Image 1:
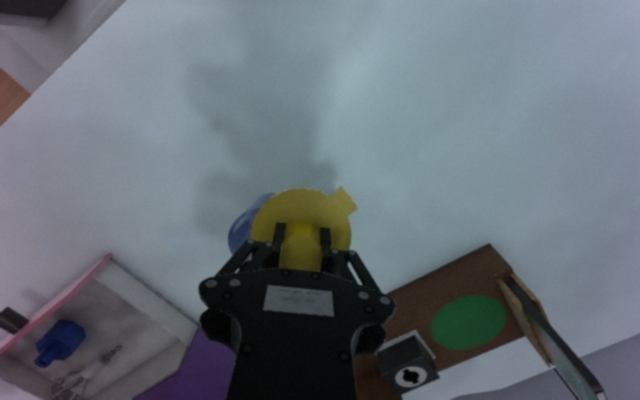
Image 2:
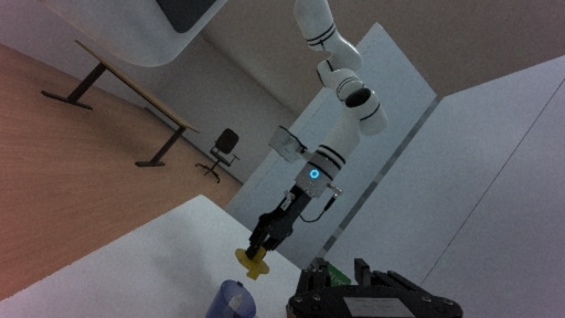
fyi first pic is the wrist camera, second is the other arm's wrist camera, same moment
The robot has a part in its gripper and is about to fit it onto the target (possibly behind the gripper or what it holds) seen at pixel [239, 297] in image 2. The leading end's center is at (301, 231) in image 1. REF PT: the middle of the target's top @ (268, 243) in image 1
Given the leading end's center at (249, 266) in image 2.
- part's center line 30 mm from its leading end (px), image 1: (300, 248)
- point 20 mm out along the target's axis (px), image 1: (265, 257)
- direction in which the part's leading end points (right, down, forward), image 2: [-0.50, 0.85, -0.18]
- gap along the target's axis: 28.5 mm
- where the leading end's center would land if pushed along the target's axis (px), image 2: (238, 279)
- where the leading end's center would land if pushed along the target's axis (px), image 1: (302, 212)
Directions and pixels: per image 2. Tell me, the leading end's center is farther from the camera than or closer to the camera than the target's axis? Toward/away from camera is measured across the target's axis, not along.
farther
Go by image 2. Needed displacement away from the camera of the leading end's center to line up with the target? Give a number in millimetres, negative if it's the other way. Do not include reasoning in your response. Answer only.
-37.2
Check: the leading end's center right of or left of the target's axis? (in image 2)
left
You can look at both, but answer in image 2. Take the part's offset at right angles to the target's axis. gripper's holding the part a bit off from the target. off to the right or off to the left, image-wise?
to the left
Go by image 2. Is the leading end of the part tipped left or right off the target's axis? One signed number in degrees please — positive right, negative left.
9
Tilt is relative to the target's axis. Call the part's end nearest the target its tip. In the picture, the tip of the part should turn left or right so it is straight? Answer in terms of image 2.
left
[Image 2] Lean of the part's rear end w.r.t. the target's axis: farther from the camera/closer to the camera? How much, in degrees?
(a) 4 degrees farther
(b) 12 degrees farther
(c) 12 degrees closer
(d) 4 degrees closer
a
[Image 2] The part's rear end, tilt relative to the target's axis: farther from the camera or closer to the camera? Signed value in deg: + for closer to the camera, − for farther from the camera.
-4
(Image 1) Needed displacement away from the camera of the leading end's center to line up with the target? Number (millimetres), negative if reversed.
33.5
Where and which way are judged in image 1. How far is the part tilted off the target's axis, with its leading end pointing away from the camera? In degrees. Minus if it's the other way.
10
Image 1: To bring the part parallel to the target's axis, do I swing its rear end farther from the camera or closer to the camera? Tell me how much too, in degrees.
farther, 10 degrees
